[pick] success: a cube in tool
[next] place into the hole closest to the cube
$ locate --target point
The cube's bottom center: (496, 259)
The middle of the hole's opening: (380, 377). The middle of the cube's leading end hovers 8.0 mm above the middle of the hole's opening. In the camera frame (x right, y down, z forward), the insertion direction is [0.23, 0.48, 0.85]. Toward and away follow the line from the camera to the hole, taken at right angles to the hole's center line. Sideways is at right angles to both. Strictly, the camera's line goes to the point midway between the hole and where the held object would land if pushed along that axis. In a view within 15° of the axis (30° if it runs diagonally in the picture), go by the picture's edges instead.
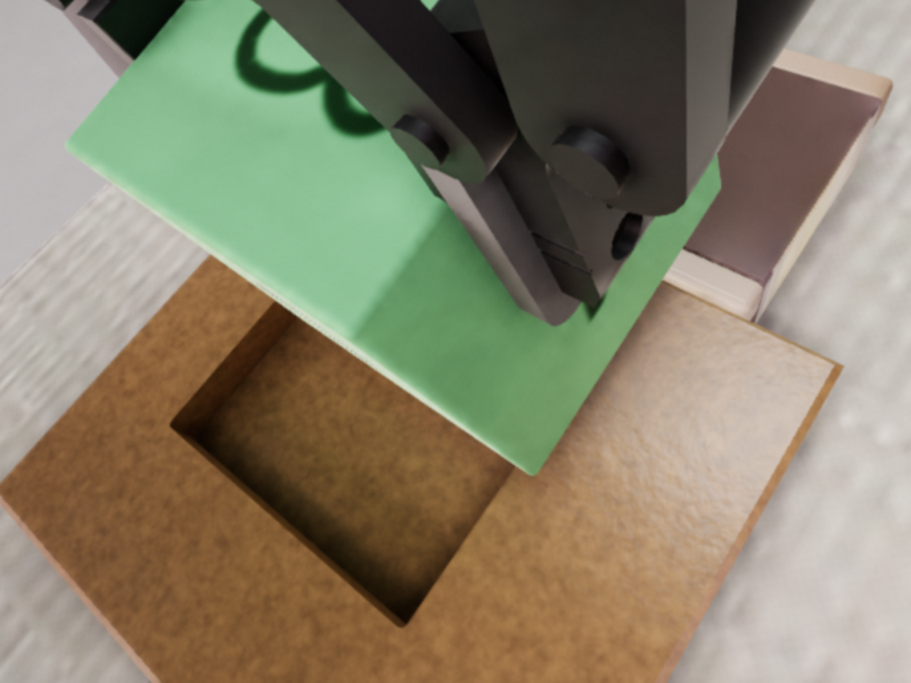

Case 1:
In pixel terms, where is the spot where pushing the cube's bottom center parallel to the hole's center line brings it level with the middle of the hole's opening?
(503, 278)
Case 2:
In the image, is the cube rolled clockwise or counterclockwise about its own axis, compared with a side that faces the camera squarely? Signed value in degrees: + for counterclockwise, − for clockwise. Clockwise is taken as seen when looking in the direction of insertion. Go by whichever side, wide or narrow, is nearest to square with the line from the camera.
24
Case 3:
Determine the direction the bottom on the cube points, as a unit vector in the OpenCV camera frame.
[0.37, 0.42, 0.83]
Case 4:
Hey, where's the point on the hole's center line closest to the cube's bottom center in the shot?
(367, 362)
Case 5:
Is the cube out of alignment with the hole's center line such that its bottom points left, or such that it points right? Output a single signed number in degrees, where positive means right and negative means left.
9
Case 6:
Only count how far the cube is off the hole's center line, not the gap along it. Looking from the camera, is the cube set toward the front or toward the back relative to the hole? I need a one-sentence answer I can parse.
It is set toward the back.
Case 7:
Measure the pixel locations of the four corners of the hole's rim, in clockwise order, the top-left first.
(364, 196), (611, 326), (402, 631), (167, 424)
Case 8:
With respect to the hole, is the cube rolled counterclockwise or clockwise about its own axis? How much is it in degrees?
Clockwise, 1°
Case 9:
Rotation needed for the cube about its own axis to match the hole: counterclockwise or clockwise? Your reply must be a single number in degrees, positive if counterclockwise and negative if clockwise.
1
